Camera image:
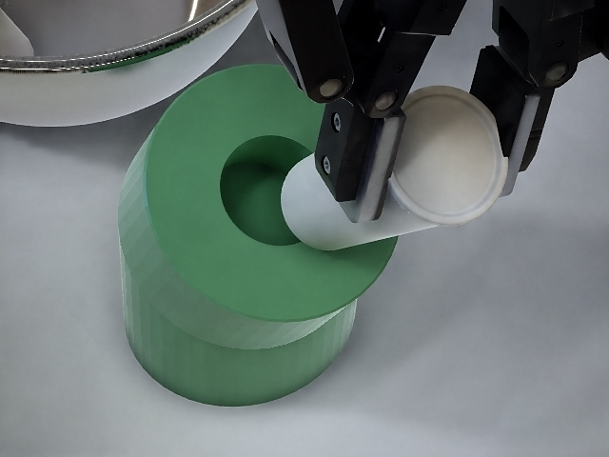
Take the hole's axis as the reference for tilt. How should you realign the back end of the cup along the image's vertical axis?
Tilt it up
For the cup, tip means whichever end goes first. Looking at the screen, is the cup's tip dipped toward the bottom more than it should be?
No
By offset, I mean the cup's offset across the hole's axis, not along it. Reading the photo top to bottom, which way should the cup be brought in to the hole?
Toward the top
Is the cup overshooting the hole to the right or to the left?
right
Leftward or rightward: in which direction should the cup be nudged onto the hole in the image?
Leftward
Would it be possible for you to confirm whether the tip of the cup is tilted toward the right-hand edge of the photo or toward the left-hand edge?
It is tilted toward the left-hand edge.
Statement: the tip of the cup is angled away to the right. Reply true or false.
false
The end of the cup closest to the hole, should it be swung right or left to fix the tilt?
It should be swung right.
